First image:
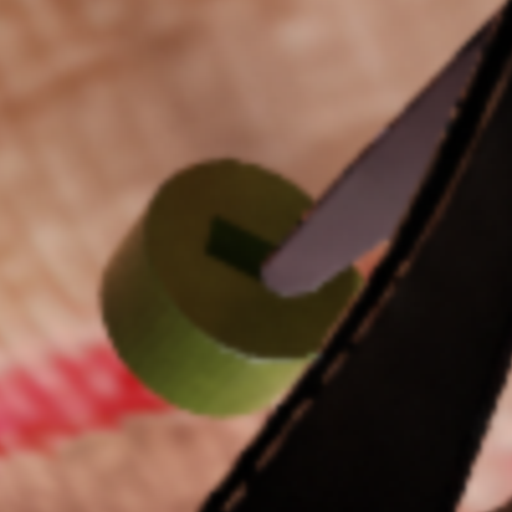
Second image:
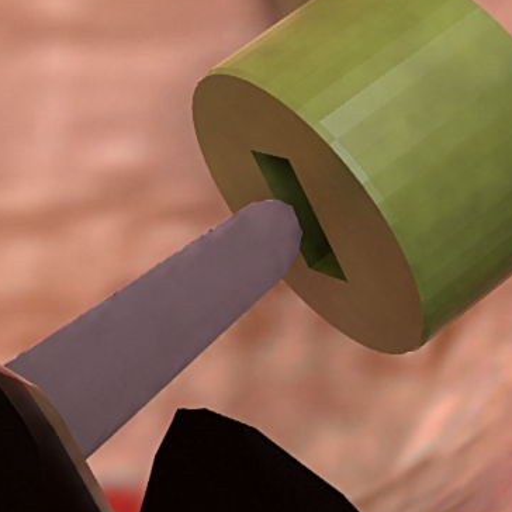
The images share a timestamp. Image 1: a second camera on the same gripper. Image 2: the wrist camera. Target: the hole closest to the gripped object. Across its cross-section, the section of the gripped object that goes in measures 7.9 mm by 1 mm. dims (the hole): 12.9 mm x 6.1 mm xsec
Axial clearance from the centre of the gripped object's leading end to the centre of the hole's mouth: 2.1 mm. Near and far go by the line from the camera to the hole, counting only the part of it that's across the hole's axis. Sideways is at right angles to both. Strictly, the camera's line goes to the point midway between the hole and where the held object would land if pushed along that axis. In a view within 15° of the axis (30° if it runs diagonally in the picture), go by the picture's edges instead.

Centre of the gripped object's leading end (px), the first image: (273, 287)
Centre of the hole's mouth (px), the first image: (254, 257)
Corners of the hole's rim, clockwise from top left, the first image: (213, 214), (305, 261), (296, 299), (201, 252)
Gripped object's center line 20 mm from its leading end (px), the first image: (355, 223)
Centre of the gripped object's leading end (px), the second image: (298, 216)
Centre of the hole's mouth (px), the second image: (299, 216)
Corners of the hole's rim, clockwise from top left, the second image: (248, 146), (288, 159), (350, 286), (309, 268)
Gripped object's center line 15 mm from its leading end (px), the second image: (153, 322)
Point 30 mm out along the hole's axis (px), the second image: (8, 431)
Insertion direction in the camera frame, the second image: [0.80, -0.56, 0.21]
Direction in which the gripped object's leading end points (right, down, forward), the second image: [0.79, -0.52, 0.32]
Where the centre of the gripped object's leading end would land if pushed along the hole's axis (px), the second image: (318, 201)
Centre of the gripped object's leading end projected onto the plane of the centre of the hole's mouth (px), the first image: (265, 296)
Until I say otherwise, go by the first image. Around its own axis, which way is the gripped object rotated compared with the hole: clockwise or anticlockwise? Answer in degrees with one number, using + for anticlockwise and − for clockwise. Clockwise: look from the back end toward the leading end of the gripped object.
5.7
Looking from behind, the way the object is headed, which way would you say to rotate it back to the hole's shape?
Clockwise.
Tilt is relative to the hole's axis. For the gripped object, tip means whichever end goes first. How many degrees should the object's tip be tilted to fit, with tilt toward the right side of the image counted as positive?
5.3°
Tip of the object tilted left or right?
Left
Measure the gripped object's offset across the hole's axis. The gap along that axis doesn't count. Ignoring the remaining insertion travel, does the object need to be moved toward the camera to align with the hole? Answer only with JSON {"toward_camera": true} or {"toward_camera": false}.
{"toward_camera": false}
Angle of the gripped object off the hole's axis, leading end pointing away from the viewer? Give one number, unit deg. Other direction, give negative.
4.3
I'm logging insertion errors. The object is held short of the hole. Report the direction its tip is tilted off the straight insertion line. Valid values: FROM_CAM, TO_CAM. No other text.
FROM_CAM
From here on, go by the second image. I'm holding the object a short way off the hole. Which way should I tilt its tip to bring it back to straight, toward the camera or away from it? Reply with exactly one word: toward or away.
toward
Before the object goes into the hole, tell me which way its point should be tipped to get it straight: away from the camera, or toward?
Toward
